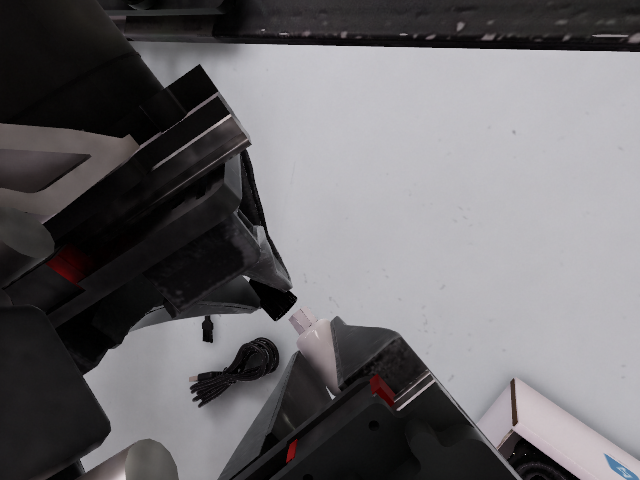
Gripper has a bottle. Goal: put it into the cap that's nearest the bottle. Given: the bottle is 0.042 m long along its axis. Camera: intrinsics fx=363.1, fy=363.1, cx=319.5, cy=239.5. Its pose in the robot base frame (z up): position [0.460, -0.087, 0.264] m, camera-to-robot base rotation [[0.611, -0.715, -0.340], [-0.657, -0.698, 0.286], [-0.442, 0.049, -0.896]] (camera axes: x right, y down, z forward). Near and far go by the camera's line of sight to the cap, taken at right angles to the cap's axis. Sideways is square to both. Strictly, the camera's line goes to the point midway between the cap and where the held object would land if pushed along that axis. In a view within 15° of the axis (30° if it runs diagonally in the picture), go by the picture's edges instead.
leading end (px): (297, 313)
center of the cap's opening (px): (286, 310)
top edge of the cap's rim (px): (296, 300)
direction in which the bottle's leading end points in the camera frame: [-0.62, -0.72, 0.30]
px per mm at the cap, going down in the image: 2.0
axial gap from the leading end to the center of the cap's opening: 5 mm
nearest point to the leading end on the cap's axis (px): (293, 317)
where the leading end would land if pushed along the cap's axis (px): (290, 306)

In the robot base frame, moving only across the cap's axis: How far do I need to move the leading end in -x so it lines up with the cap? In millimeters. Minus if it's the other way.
2

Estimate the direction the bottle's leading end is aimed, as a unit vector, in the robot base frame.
[0.03, 1.00, -0.03]

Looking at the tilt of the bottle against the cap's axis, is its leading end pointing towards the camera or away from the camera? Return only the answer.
away

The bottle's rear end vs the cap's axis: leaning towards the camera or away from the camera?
towards

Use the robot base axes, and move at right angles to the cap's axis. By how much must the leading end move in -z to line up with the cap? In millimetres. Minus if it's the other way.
-1
